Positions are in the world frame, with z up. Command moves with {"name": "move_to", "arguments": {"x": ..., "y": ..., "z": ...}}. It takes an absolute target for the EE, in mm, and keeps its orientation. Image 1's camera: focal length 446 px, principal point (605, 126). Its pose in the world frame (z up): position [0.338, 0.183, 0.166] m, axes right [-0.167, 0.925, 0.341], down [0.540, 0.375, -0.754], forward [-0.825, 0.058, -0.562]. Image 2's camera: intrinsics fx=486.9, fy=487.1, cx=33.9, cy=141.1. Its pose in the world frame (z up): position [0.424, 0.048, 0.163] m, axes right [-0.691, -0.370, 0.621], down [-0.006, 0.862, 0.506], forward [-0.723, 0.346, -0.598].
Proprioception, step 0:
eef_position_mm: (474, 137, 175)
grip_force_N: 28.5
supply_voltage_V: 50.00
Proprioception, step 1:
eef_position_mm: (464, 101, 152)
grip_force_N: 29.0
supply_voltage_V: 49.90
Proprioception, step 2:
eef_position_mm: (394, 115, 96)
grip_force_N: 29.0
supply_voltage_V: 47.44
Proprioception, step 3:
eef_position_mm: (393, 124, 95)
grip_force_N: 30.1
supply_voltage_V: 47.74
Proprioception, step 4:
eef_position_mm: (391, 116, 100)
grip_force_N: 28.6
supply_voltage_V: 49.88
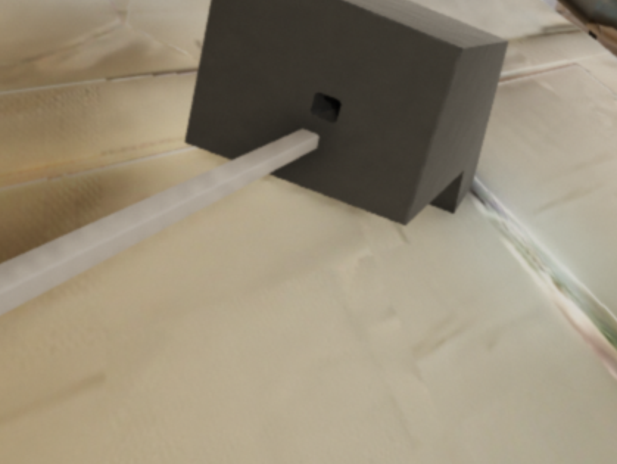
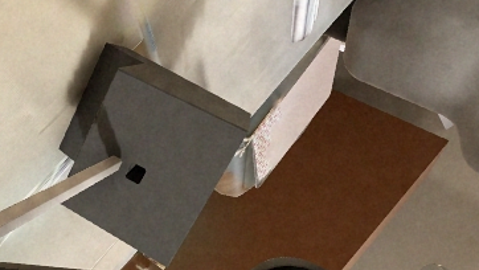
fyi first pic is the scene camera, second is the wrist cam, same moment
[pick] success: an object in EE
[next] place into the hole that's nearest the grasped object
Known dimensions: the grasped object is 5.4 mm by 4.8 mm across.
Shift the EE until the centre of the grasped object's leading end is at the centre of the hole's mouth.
{"name": "move_to", "arguments": {"x": 385, "y": 117, "z": 107}}
